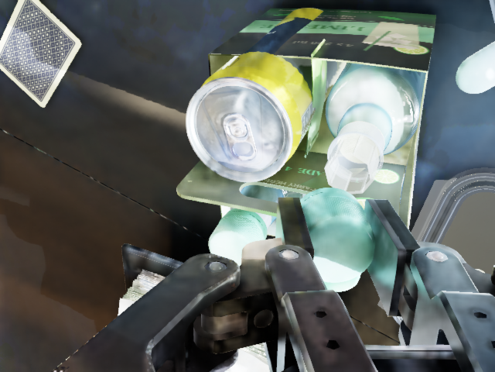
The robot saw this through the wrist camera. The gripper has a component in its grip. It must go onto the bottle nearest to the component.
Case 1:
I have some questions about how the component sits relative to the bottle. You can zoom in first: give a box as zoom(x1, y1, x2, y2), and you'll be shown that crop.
zoom(250, 100, 450, 300)
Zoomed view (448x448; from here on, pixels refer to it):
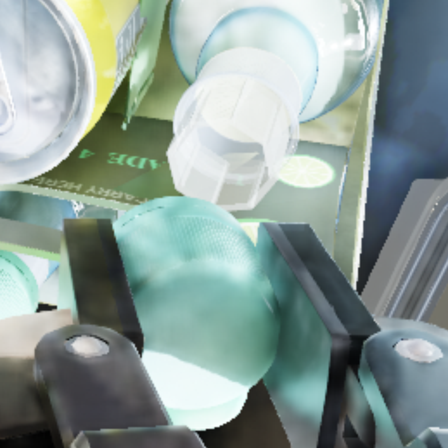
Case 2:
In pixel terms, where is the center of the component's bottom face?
(172, 267)
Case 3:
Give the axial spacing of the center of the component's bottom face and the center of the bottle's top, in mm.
38.4
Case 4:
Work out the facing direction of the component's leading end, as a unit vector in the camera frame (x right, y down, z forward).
[-0.01, -0.42, 0.91]
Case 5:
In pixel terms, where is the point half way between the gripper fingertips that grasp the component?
(176, 279)
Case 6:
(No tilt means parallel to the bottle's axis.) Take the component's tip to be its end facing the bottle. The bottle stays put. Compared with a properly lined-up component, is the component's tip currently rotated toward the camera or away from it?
The tip is rotated 11.4° away from the camera.
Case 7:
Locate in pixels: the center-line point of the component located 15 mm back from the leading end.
(188, 317)
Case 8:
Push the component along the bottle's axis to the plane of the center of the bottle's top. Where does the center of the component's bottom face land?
(216, 152)
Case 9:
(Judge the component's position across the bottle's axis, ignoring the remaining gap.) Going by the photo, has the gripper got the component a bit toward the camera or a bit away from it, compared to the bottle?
A bit toward the camera, 2.4 mm.
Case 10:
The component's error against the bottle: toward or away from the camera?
Toward
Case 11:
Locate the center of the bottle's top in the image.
(221, 166)
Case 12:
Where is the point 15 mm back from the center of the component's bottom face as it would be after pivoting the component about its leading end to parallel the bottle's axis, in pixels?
(150, 323)
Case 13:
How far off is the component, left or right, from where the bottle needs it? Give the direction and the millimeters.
1.7 mm left
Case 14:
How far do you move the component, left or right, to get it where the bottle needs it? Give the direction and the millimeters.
1.7 mm right
